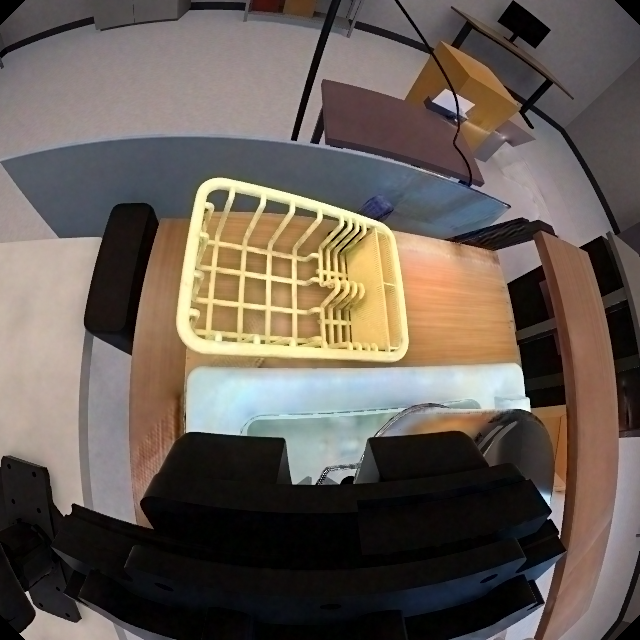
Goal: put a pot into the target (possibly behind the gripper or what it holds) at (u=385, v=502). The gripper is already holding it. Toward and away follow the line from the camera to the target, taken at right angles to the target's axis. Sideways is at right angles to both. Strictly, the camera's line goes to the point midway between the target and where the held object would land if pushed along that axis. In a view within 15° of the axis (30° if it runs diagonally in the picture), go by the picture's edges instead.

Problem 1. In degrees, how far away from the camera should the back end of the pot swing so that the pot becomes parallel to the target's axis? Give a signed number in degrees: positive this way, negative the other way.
-7
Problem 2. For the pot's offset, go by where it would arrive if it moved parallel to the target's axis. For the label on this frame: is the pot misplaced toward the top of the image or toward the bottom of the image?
Top
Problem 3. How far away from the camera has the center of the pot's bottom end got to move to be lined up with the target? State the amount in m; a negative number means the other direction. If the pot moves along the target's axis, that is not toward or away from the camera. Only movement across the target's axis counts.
-0.0063
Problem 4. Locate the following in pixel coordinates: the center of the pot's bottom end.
[423, 480]
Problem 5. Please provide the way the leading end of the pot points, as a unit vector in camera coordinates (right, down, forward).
[-0.35, 0.21, 0.91]
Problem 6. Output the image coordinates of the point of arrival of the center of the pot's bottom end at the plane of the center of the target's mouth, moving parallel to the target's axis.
[408, 476]
